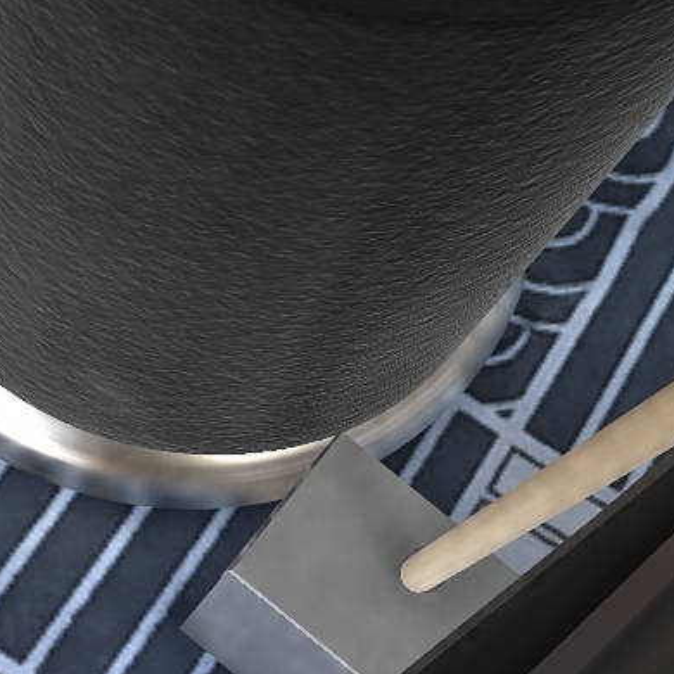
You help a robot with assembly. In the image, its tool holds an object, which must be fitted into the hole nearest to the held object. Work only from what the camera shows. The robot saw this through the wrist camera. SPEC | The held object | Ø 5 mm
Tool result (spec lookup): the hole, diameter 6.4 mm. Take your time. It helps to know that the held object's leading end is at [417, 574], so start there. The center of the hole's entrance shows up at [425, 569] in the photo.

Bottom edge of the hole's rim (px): [425, 593]
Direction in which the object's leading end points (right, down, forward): [-0.24, 0.33, 0.91]
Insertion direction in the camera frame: [-0.25, 0.36, 0.90]
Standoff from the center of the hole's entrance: 2.4 mm
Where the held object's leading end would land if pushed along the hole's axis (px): [413, 577]

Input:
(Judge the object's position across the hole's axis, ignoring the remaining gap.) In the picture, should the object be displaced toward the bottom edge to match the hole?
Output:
No

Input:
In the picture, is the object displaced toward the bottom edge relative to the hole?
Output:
Yes

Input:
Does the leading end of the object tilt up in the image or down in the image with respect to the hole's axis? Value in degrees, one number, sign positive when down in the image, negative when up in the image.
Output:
-2

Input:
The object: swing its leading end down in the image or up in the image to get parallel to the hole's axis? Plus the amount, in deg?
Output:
2 degrees down

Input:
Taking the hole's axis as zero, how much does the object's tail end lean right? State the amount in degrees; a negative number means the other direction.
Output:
0
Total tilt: 2 degrees
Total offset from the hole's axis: 2.0 mm
